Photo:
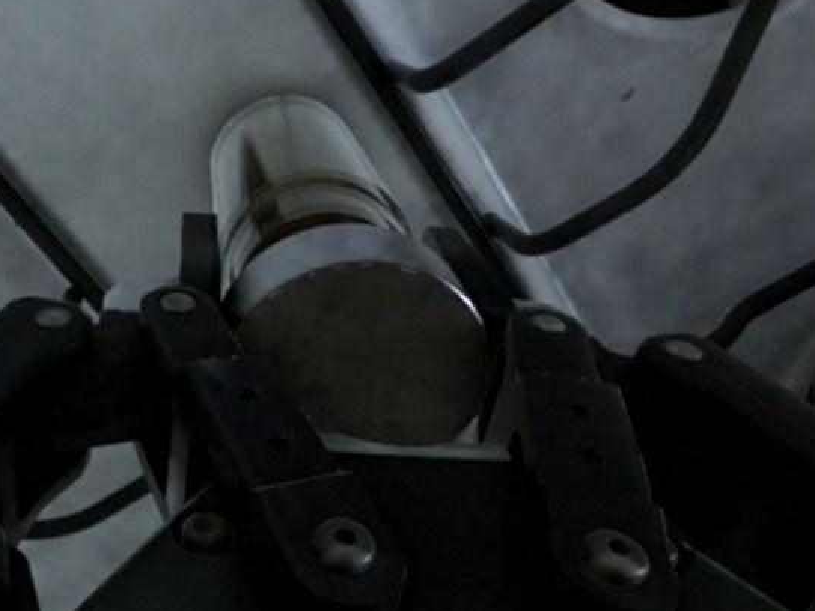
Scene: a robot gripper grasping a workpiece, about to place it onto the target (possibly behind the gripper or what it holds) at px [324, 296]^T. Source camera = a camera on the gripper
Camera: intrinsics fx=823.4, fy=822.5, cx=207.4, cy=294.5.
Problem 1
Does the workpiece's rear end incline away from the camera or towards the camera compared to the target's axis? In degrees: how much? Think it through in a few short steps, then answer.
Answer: If it were straight, the workpiece would be seen about 30° from end-on
It's seen about 33° from end-on
Its rear end leans 33 - 30 = 3° away from the camera, so its leading end points towards the camera
So: Away, 3°
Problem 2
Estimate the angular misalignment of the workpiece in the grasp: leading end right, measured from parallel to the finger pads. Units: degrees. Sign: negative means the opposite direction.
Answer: 0
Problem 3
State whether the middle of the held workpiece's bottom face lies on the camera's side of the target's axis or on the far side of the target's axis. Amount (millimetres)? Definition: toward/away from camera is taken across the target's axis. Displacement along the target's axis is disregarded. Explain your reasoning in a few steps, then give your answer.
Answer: Leading end at (339, 339), target at (324, 296)
Gap along the axis ≈ 20.7 mm
Pushed straight on, it lands at (323, 289)
Its miss has a component of 7.4 px towards the camera
Scale that way ≈ 4.5 px/mm
Offset = 7.4 / 4.5 = 1.6 mm
So: Camera's side, 1.6 mm
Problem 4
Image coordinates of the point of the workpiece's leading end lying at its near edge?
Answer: (304, 229)
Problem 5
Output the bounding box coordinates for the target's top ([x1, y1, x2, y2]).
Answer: [226, 203, 422, 380]
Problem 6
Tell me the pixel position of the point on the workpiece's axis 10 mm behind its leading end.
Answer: (349, 370)
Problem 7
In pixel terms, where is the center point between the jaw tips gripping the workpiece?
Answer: (313, 257)
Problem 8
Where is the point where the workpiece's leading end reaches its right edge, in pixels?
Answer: (464, 301)
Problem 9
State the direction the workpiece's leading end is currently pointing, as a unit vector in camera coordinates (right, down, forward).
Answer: [-0.03, -0.47, 0.88]
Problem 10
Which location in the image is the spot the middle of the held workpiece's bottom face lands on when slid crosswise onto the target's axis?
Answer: (340, 347)
